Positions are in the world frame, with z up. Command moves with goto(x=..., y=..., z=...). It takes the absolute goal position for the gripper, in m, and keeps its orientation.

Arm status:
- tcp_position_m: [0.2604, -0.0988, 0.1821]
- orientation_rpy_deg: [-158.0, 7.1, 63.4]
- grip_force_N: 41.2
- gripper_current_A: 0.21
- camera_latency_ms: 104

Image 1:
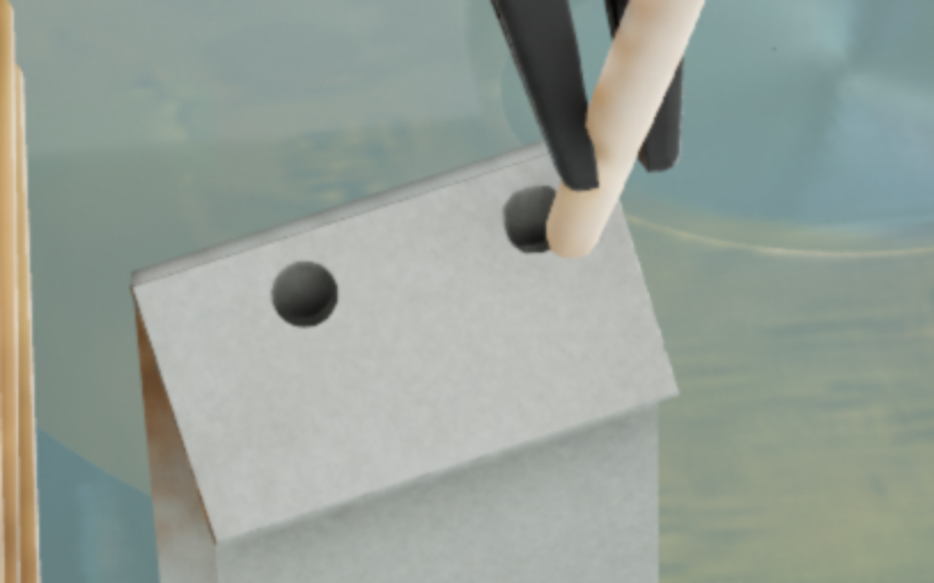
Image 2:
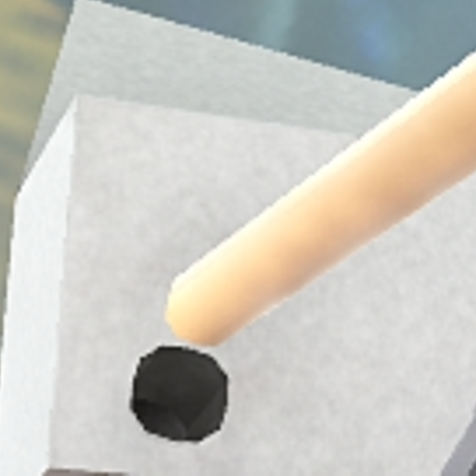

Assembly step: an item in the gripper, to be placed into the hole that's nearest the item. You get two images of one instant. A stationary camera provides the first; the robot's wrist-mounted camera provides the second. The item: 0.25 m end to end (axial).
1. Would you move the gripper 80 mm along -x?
goto(x=0.1804, y=-0.0988, z=0.1821)
